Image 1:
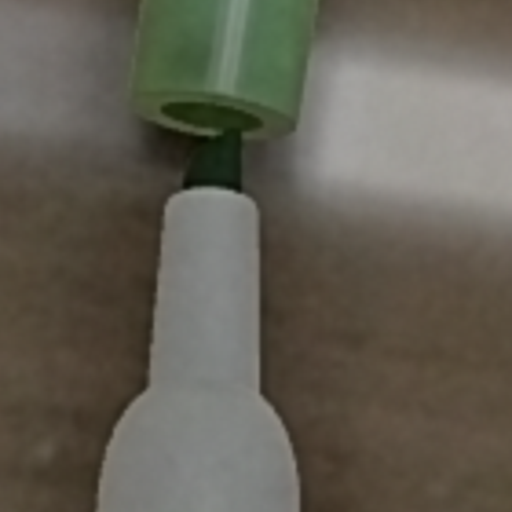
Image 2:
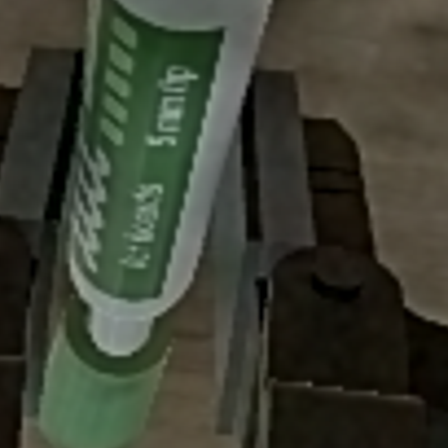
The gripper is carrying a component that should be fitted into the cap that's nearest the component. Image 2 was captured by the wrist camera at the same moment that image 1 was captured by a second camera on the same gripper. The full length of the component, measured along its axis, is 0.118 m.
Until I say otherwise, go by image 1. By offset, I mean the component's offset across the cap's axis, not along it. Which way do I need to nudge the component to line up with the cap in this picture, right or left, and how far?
Left, 1 mm
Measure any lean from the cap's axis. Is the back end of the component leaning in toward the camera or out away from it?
toward
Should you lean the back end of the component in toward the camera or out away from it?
away
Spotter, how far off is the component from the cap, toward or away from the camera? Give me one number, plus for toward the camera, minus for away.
+5 mm
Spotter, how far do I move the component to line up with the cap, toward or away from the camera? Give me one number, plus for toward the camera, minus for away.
-5 mm
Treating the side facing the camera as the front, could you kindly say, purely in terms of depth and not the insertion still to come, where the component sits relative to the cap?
In front of it
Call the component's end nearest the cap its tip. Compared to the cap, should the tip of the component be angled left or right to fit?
Right.
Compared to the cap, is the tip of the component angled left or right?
Left.
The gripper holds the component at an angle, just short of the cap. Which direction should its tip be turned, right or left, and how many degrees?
Right, 6 degrees
